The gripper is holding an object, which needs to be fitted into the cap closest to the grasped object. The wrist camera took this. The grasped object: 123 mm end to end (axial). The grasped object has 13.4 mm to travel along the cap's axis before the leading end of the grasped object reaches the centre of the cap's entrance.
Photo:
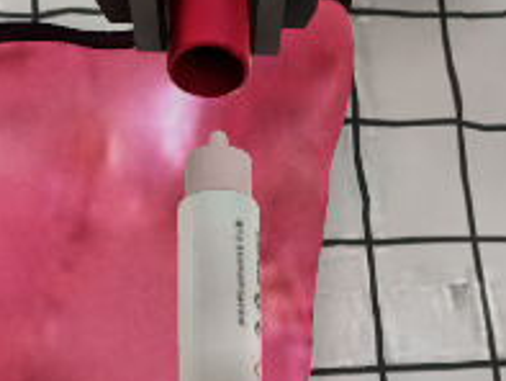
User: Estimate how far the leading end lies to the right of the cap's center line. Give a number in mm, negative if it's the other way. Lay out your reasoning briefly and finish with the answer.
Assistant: Leading end at (217, 131), cap at (208, 71)
Gap along the axis ≈ 13.4 mm
Pushed straight in, it lands at (217, 72)
Its miss has a component of 9.3 px right
Scale that way ≈ 5.14 px/mm
Offset = 9.3 / 5.14 = 1.8 mm
=> 1.8
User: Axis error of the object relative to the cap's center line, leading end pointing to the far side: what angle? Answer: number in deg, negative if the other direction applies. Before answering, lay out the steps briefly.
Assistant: Leading end at (217, 131)
30 mm back along its center line: (219, 281)
If it were straight, that would be at (218, 274)
The difference has a component of 8.3 px to the far side
At about 2.55 px/mm, that's 8.3 / 2.55 = 3.3 mm
Its rear end leans asin(3.3 / 30) = 6° that way, so its leading end points to the near side
=> -6
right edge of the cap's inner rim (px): (244, 72)
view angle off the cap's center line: 51°
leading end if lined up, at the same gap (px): (208, 131)
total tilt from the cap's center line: 6°
